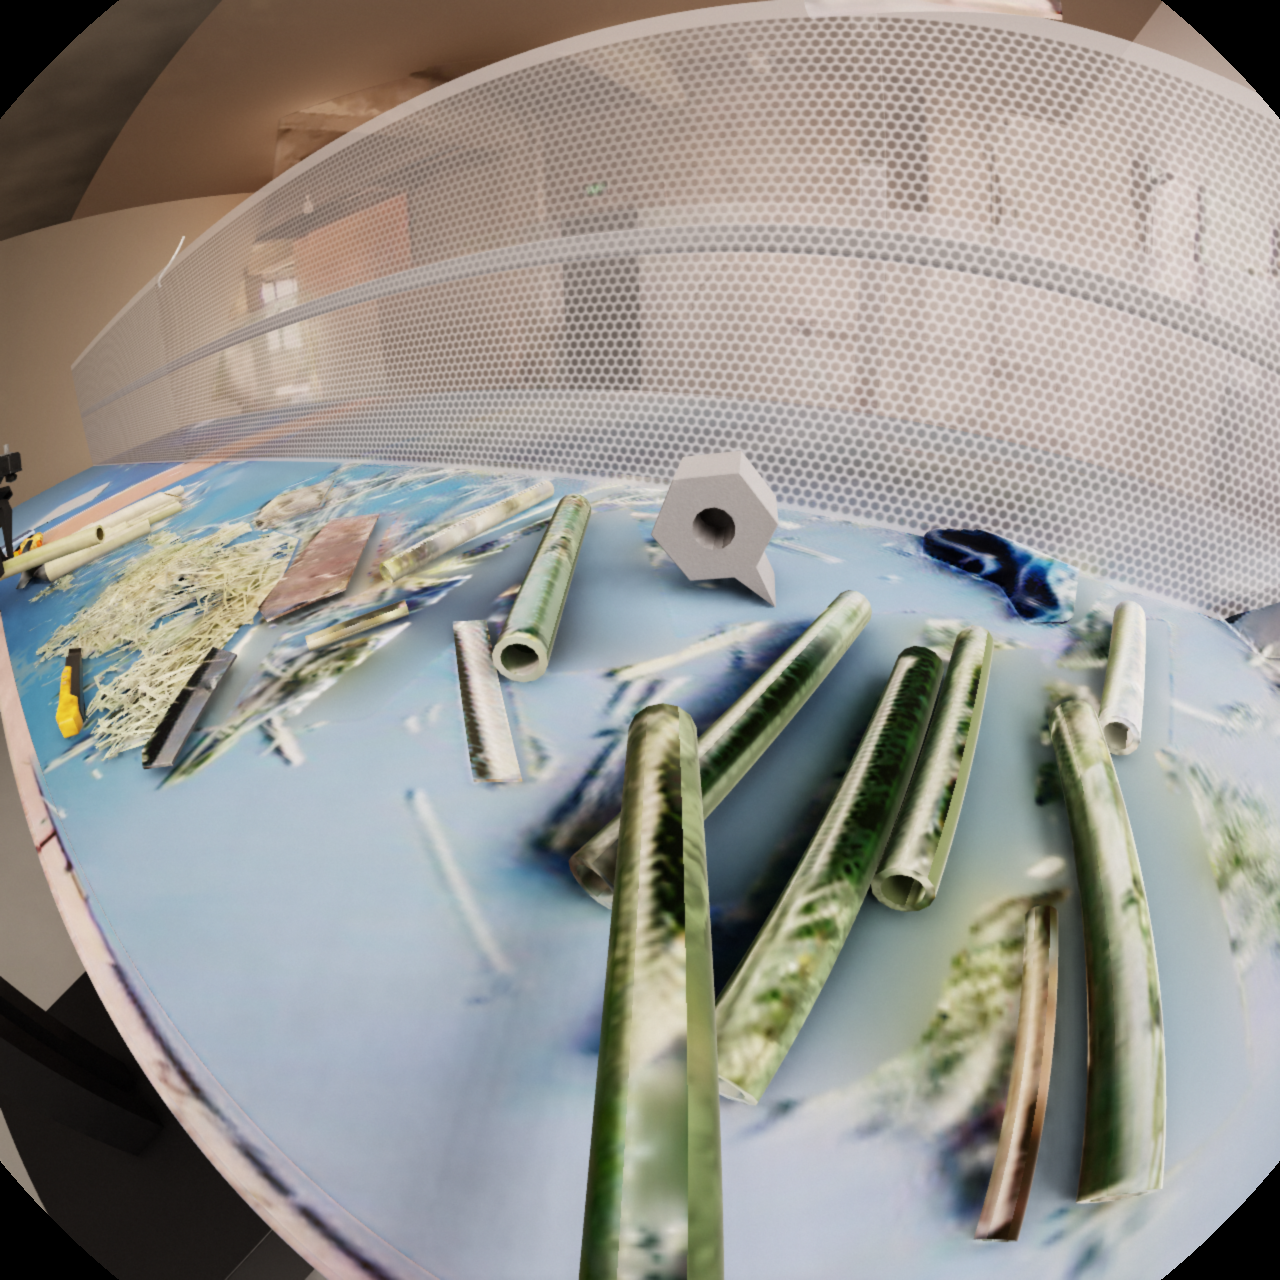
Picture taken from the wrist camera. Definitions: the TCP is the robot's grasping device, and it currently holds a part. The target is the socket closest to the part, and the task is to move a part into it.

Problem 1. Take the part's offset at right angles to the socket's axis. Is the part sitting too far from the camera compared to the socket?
Yes
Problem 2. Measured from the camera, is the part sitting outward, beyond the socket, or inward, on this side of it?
Outward
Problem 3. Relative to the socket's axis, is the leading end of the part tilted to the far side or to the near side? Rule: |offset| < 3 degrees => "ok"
Far side
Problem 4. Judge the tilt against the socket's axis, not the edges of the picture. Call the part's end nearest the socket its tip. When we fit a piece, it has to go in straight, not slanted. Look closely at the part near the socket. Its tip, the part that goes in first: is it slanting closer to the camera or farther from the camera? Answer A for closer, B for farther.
B
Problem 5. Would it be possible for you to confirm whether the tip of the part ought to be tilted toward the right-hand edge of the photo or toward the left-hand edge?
It ought to be tilted toward the right-hand edge.
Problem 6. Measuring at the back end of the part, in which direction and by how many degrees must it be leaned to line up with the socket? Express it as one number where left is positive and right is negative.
+8°
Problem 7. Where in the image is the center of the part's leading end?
[662, 733]
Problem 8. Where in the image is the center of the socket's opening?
[713, 529]
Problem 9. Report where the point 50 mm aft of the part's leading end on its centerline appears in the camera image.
[662, 834]
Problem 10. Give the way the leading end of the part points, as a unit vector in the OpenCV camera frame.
[0.03, -0.44, 0.90]
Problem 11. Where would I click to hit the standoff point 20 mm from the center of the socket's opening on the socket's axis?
[711, 541]
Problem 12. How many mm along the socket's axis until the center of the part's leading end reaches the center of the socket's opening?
179.8 mm
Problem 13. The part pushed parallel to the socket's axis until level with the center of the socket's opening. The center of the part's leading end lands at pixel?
[706, 536]
